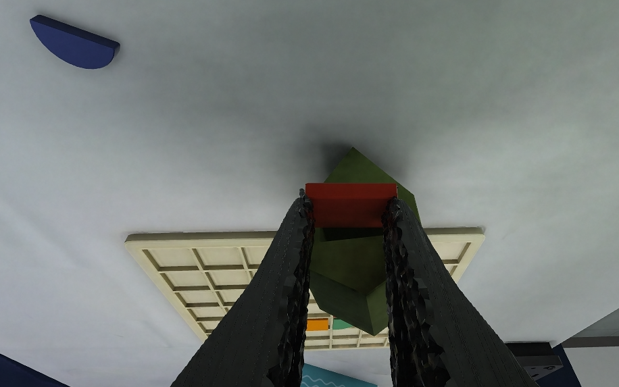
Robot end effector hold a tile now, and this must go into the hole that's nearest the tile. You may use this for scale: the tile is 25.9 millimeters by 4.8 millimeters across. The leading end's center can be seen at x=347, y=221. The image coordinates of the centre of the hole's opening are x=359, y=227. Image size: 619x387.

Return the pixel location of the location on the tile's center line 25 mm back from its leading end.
x=351, y=191
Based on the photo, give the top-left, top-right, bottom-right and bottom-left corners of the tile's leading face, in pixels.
x=310, y=214, x=383, y=214, x=384, y=227, x=310, y=227
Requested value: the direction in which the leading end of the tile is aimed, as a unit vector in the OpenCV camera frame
[-0.04, 0.46, 0.89]
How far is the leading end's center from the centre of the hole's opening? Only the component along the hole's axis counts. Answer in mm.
6.6 mm
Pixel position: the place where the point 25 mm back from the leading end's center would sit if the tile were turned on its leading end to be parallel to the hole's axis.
x=336, y=171
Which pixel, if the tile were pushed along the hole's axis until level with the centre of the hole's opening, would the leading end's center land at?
x=349, y=231
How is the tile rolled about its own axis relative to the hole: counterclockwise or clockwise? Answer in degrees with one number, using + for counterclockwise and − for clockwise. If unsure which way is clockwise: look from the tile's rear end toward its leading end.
-2
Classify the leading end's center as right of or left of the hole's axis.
Left
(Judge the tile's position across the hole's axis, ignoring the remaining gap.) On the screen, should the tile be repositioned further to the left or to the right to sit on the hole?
It should be repositioned further to the right.
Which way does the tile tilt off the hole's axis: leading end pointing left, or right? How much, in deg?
Left, 7 deg
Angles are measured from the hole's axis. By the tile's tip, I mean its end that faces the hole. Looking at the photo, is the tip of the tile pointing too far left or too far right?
It's pointing too far left.
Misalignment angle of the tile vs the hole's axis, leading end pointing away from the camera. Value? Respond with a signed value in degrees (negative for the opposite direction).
+18
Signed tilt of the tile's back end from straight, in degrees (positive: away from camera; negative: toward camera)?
-18°
